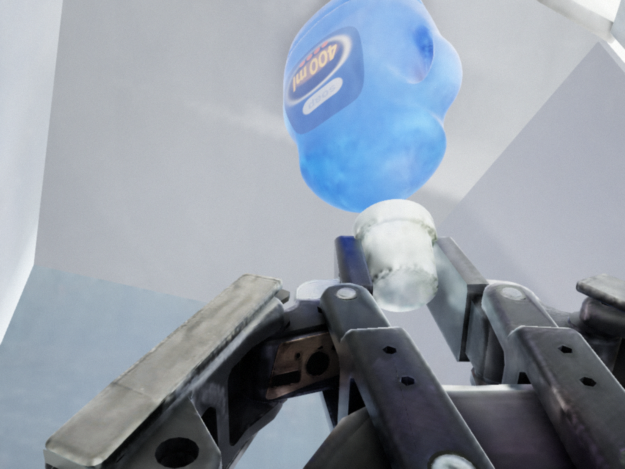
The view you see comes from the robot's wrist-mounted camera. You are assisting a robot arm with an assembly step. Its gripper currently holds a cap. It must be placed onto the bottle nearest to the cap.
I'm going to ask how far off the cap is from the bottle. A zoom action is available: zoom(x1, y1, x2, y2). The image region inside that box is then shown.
zoom(270, 110, 470, 310)
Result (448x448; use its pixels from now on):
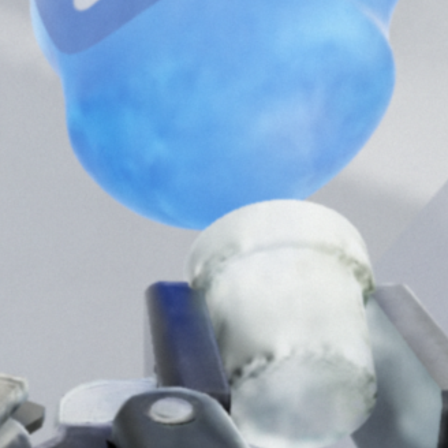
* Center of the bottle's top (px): (257, 179)
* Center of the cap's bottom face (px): (274, 269)
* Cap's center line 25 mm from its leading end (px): (299, 405)
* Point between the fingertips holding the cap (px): (271, 349)
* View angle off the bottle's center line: 43 degrees
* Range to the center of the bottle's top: 18.7 cm
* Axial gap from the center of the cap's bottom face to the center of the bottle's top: 22.0 mm
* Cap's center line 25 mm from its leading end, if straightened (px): (303, 414)
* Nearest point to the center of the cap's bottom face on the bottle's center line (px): (278, 284)
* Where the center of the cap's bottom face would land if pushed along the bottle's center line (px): (253, 163)

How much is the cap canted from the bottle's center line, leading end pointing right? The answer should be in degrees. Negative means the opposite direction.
1

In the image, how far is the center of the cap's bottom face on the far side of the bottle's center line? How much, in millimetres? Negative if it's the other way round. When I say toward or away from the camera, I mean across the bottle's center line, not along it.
-3.3

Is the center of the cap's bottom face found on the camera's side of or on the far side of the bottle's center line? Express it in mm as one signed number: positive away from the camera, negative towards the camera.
-3.3

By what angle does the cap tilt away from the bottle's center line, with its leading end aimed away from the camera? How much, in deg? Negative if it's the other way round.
4

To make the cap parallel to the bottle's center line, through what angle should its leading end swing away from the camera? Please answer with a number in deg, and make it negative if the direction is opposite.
-4
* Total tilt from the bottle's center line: 4 degrees
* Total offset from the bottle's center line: 3.3 mm
